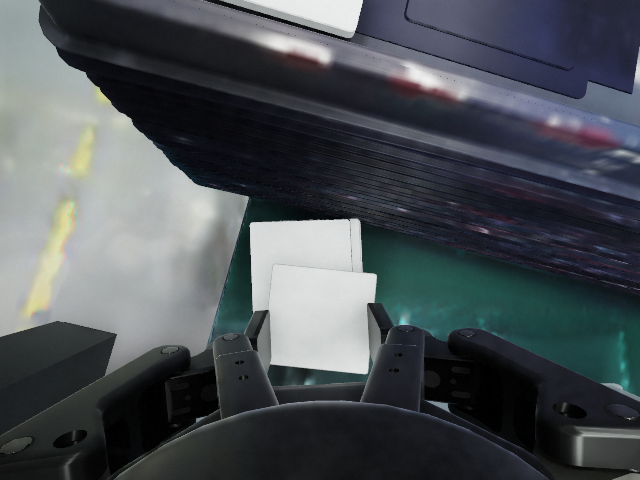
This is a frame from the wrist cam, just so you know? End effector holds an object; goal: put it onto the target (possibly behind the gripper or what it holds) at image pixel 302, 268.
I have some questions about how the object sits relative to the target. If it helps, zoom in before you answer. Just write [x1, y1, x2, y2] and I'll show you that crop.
[200, 110, 570, 480]
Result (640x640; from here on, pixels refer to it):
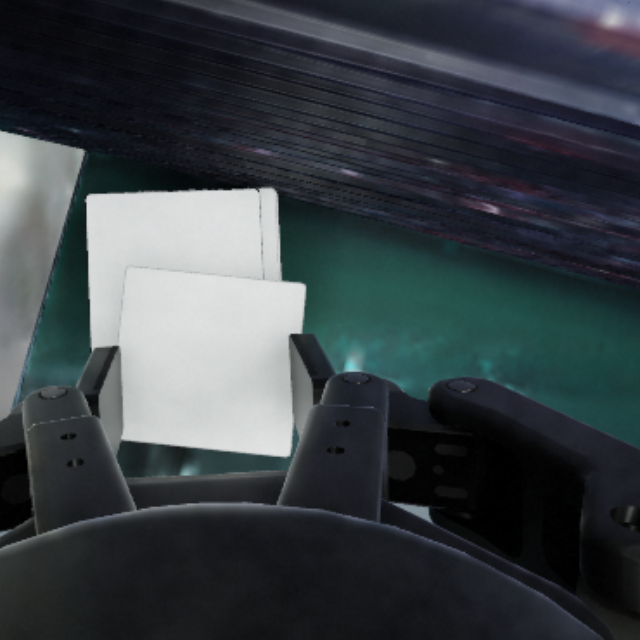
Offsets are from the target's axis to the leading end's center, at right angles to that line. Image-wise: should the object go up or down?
Up
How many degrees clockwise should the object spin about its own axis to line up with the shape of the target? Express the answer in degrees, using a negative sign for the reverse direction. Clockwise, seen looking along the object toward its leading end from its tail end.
-8
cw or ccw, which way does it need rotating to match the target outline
ccw
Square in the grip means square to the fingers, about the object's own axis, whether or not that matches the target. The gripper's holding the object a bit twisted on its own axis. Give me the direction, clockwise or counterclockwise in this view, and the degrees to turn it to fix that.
Counterclockwise, 9°
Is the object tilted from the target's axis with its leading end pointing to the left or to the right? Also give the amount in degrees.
Can't tell exactly from this view: probably between 18° left and 12° right. I'd look again from closer, or from another side.
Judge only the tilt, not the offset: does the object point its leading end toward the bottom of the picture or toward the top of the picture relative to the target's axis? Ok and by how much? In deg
Unclear from this view: probably between 25° up and 5° down. A closer look or another angle would help.
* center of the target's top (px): (177, 273)
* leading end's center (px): (207, 359)
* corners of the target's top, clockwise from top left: (83, 192), (260, 186), (268, 353), (89, 364)
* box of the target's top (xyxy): [83, 186, 268, 364]
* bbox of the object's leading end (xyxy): [108, 265, 305, 455]
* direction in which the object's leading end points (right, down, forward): [0.00, 0.05, 1.00]
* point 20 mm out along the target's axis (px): (183, 275)
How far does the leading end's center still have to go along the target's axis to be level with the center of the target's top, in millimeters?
Unclear when looking along the axis: probably 0 to 7 mm. A look from the side would settle it.
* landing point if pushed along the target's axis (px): (205, 357)
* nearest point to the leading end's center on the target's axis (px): (178, 274)
